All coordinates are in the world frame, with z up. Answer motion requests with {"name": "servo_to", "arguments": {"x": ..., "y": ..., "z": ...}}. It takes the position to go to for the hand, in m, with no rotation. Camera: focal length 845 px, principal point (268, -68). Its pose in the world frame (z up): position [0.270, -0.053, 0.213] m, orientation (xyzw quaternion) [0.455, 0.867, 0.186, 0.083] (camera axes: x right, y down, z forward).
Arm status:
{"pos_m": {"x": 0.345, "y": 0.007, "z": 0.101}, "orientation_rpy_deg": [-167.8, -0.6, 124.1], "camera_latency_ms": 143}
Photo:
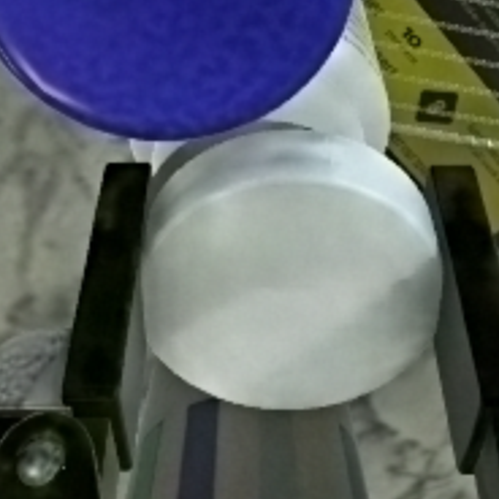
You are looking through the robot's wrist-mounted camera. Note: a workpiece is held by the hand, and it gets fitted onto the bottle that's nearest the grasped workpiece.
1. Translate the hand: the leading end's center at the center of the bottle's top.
{"name": "servo_to", "arguments": {"x": 0.350, "y": 0.006, "z": 0.090}}
